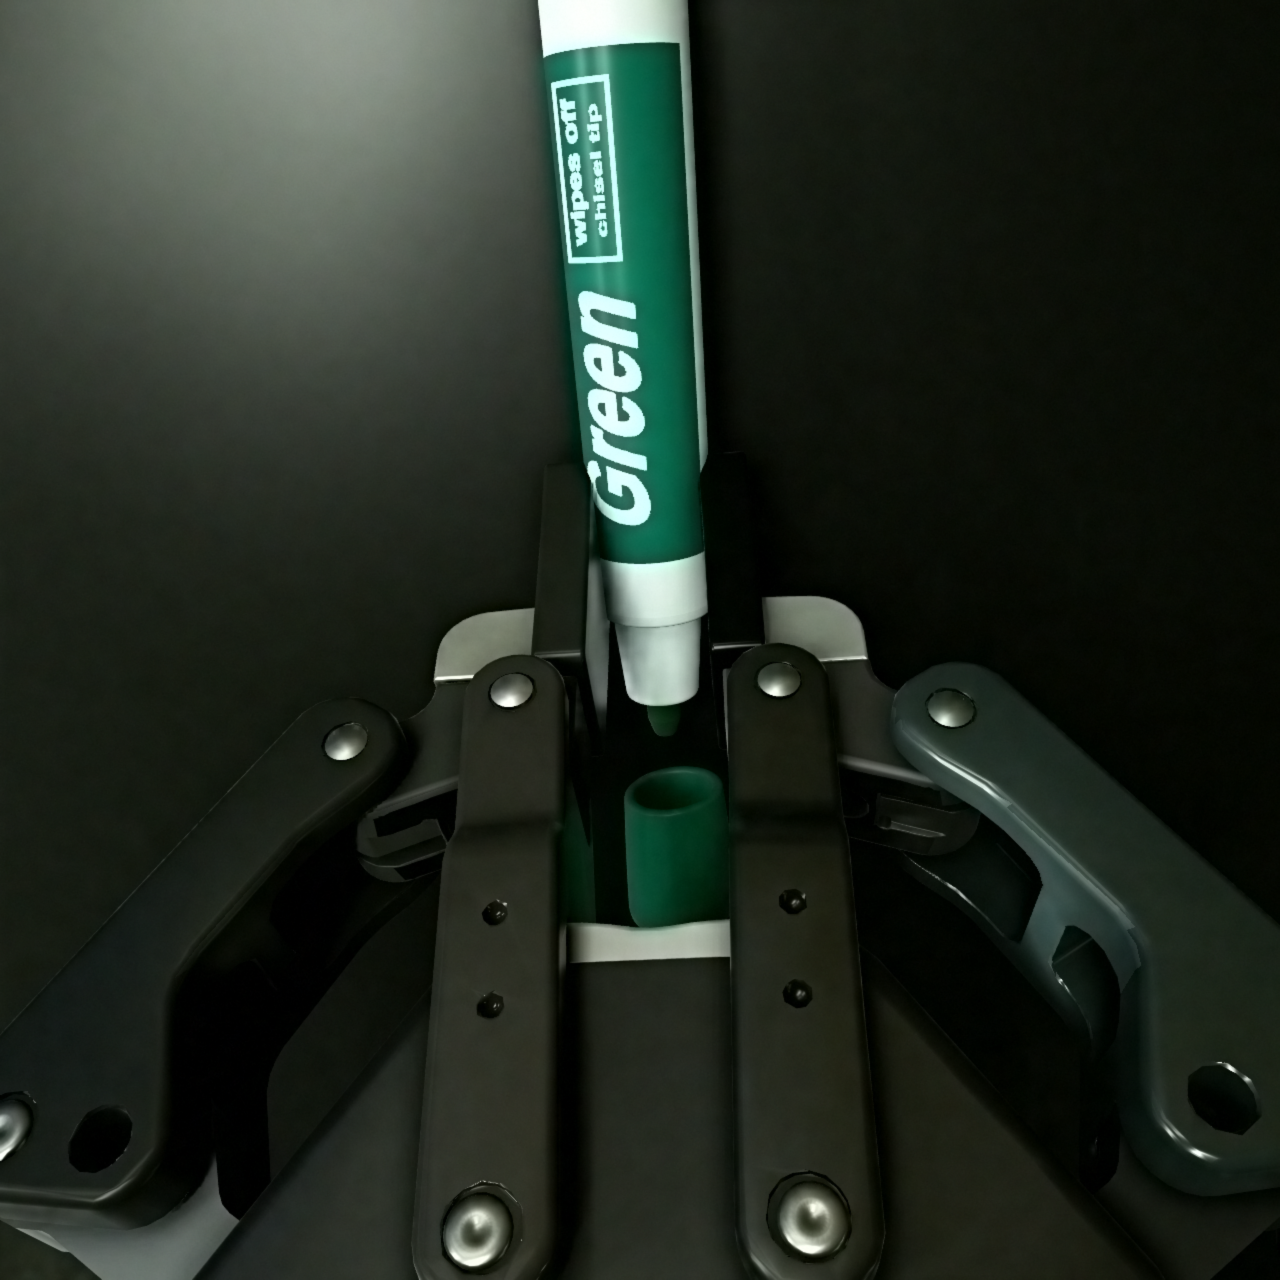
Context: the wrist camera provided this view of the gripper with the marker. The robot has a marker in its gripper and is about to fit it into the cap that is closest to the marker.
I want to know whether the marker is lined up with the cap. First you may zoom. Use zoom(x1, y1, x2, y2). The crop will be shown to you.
zoom(440, 470, 890, 920)
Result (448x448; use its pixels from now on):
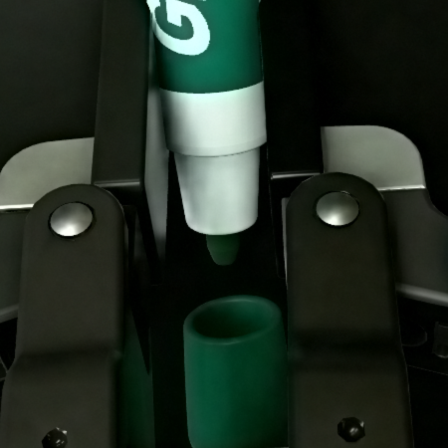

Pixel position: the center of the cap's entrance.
(231, 317)

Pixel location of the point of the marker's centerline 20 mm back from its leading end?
(216, 142)

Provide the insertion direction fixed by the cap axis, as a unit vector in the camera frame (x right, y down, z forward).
[0.14, 0.92, 0.35]

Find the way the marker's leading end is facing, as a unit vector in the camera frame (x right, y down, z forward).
[0.07, 0.93, 0.37]

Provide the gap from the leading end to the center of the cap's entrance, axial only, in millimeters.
11.7

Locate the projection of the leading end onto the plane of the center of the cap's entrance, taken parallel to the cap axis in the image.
(234, 327)

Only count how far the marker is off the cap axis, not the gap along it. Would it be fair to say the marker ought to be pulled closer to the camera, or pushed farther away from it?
pushed

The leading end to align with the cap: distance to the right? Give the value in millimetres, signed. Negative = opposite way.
-0.2
